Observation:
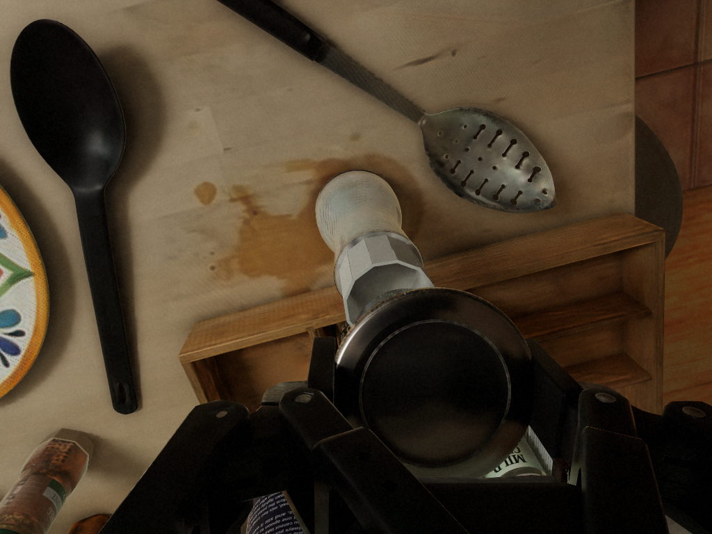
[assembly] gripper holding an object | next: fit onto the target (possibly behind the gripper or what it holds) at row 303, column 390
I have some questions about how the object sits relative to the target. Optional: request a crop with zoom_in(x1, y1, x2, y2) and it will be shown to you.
zoom_in(170, 170, 500, 500)
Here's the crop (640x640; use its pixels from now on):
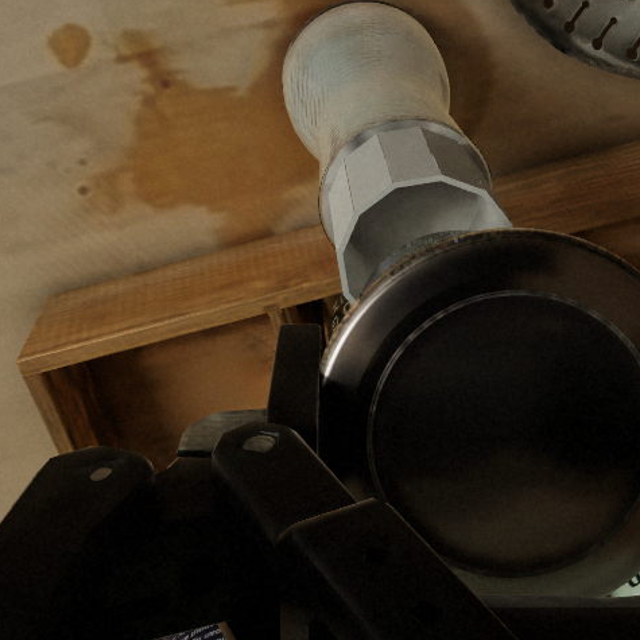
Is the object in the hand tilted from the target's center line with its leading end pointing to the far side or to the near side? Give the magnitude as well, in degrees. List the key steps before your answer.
If it were straight, the object would be seen about 33° from end-on
It's seen about 17° from end-on
Its tail end leans 33 - 17 = 16° to the near side, so its leading end points to the far side
Answer: 16 deg to the far side
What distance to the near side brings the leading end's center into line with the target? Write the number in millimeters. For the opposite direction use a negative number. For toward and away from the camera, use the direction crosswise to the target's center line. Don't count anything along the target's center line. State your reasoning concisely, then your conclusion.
Leading end at x=456, y=334, target at x=427, y=260
Gap along the axis ≈ 10.6 mm
Pushed straight on, it lands at x=448, y=311
Its miss has a component of 55.2 px to the far side
Scale that way ≈ 3.78 px/mm
Offset = 55.2 / 3.78 = 14.6 mm
Answer: +14.6
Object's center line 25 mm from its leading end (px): x=475, y=367
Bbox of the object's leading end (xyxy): [350, 229, 561, 437]
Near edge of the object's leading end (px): x=420, y=236
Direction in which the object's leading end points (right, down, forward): [-0.04, -0.10, 0.99]
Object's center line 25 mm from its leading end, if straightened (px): x=479, y=399
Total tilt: 16 deg
